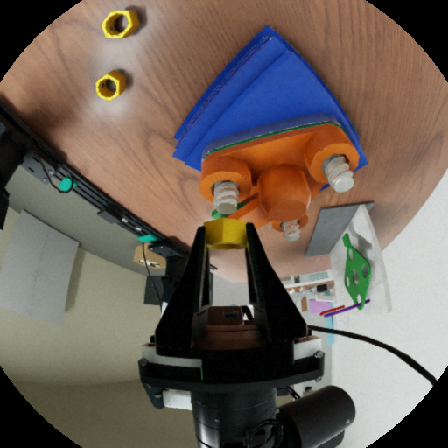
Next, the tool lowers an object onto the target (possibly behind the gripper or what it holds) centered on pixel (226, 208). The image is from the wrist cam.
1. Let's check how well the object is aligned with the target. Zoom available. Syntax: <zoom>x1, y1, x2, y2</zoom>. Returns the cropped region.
<zoom>170, 190, 270, 290</zoom>
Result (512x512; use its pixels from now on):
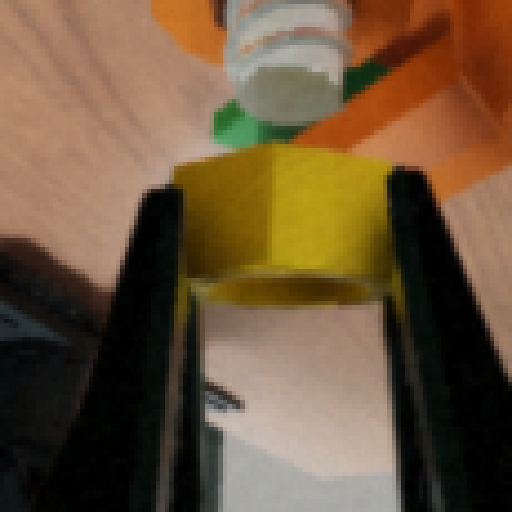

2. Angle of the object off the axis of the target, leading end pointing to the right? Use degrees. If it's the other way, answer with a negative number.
0

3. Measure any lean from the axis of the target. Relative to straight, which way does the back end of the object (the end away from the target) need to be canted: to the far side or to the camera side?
Camera side

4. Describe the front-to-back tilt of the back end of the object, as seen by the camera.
Leaning away from the camera

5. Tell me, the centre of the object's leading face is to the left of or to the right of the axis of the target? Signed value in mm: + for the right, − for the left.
-0.1

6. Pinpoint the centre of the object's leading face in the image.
(287, 180)

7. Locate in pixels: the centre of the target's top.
(288, 97)

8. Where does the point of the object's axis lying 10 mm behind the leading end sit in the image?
(287, 249)

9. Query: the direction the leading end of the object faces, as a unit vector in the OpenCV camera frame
[0.01, -0.95, 0.30]

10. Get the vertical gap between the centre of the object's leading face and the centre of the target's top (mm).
13.8

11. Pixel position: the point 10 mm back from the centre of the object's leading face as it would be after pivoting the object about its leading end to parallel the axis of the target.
(287, 245)

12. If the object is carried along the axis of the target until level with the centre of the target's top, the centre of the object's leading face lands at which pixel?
(287, 98)

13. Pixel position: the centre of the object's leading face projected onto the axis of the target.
(288, 179)
